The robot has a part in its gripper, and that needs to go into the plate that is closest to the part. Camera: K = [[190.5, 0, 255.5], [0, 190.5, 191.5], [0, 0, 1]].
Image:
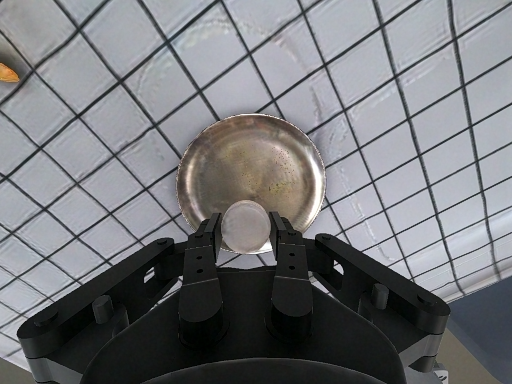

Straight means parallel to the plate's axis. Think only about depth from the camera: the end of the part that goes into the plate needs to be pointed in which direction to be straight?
Toward the camera
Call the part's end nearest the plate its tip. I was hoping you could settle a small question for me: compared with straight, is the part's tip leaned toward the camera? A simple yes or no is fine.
No
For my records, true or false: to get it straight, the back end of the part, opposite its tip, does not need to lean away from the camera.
False
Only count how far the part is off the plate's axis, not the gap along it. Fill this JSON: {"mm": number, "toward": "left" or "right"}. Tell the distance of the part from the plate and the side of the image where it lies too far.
{"mm": 8, "toward": "left"}
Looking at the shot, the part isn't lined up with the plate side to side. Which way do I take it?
Right
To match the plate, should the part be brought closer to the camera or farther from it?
Closer
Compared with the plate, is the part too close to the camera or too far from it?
Too far
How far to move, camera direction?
16 mm toward the camera.
